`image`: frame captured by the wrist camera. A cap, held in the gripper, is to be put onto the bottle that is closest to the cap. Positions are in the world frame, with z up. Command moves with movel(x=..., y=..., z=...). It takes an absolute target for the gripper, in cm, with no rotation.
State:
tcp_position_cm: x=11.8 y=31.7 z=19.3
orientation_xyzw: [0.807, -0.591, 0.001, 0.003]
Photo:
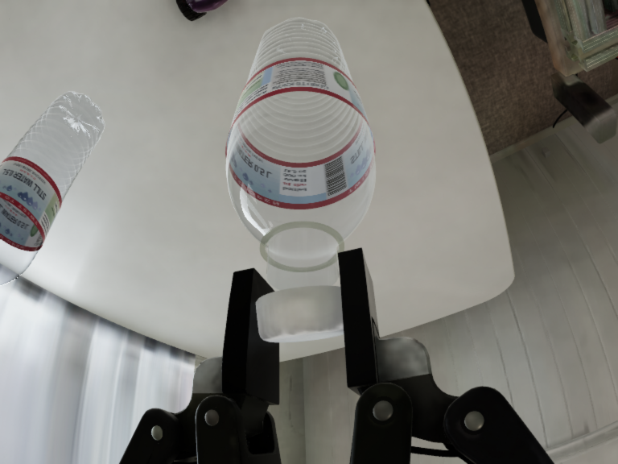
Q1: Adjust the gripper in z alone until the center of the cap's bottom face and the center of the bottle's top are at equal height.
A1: movel(x=11.8, y=31.7, z=18.6)
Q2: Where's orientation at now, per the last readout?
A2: [0.807, -0.591, 0.001, 0.003]
